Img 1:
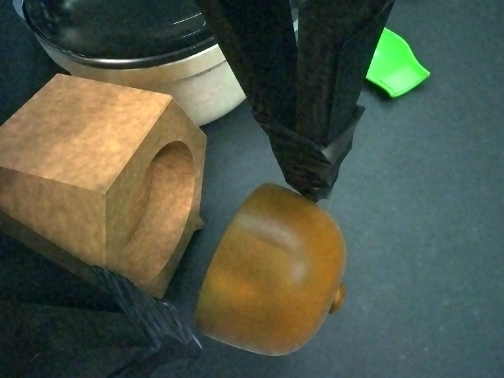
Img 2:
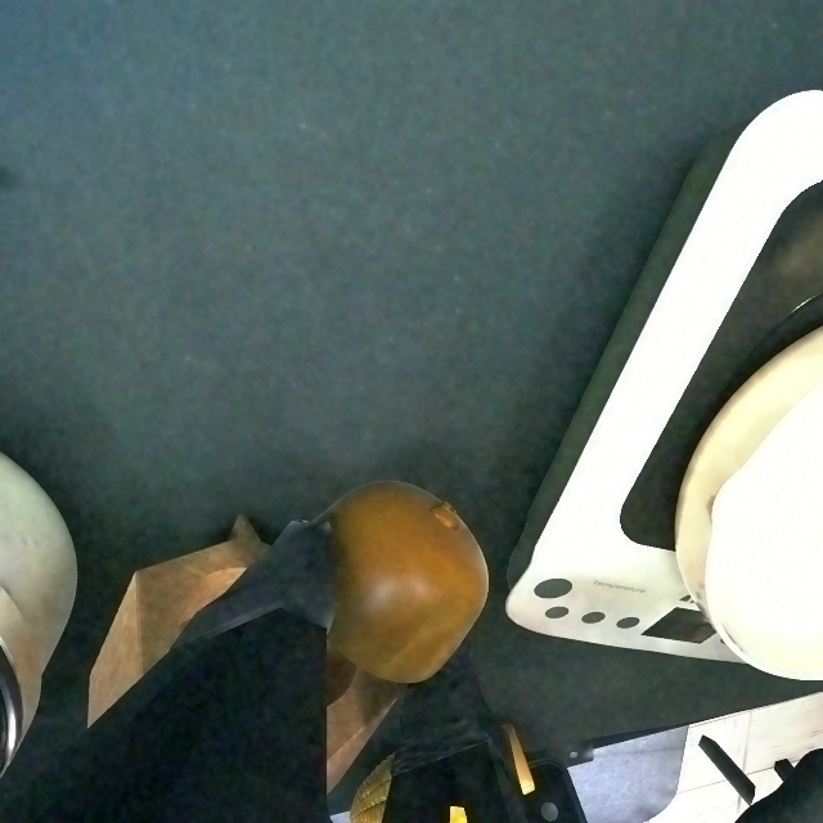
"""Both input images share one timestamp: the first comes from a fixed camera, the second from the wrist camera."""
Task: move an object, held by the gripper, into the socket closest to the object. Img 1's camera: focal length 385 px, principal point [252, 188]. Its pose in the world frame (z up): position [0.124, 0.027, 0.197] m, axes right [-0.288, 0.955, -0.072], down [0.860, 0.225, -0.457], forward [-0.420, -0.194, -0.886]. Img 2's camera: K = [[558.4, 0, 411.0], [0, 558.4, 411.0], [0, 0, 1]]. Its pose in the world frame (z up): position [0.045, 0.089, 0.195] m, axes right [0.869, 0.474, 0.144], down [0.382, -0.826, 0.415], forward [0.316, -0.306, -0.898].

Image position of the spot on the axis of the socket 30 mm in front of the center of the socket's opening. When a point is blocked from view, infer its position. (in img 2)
[319, 550]
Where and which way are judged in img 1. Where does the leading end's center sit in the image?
[237, 254]
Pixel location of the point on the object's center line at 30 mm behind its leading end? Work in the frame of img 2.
[450, 515]
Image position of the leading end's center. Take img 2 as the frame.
[367, 599]
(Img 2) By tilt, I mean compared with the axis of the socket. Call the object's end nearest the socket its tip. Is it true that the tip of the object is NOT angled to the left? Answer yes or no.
no
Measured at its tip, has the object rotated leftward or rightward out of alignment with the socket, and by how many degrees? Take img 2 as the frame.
Leftward, 11°
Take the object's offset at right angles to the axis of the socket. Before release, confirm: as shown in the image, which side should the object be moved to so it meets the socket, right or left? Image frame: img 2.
Left
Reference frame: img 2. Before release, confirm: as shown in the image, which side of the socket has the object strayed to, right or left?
Right
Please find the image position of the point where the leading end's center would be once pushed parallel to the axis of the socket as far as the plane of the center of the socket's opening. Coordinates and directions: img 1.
[136, 226]
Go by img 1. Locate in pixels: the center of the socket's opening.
[165, 212]
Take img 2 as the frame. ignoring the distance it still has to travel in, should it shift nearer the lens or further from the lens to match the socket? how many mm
further from the lens, 10 mm
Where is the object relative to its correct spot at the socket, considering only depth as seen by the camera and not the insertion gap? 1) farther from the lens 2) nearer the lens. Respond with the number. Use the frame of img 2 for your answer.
2
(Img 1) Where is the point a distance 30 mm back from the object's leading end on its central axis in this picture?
[337, 303]
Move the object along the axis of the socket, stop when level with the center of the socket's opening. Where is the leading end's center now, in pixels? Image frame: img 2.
[311, 689]
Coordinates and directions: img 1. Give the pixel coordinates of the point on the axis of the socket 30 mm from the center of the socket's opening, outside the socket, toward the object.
[247, 233]
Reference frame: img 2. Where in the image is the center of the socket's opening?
[273, 632]
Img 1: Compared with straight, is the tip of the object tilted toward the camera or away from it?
The tip is tilted 6° away from the camera.
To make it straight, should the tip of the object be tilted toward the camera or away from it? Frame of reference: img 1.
The tip should be tilted 6° toward the camera.
